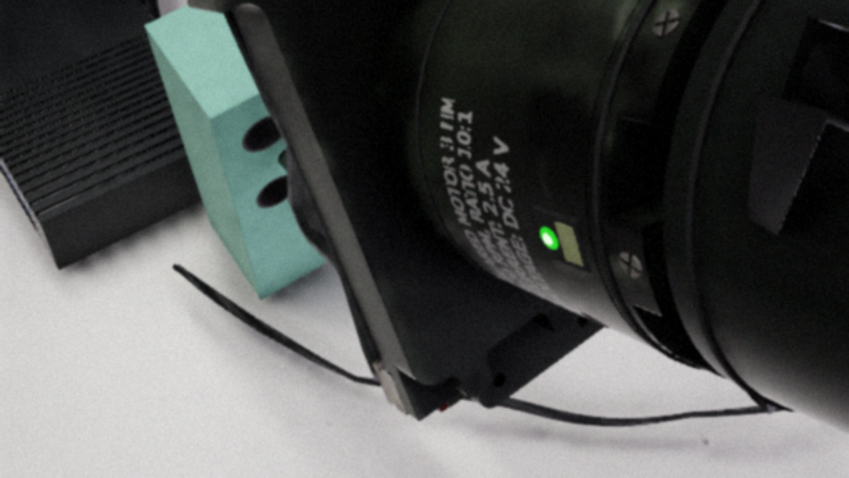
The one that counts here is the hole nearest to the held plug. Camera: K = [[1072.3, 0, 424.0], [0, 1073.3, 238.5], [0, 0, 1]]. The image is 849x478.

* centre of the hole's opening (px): (265, 133)
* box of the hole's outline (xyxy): [245, 117, 284, 149]
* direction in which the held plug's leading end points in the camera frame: [-0.63, -0.65, 0.43]
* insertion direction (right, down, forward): [-0.56, -0.73, 0.39]
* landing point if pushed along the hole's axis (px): (279, 146)
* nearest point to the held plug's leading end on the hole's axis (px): (271, 142)
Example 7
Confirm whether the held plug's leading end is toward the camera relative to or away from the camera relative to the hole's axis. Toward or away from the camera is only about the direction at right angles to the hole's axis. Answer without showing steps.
away
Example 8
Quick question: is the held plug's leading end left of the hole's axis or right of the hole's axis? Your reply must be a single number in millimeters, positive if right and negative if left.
1.1
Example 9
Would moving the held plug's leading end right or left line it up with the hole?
left
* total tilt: 6°
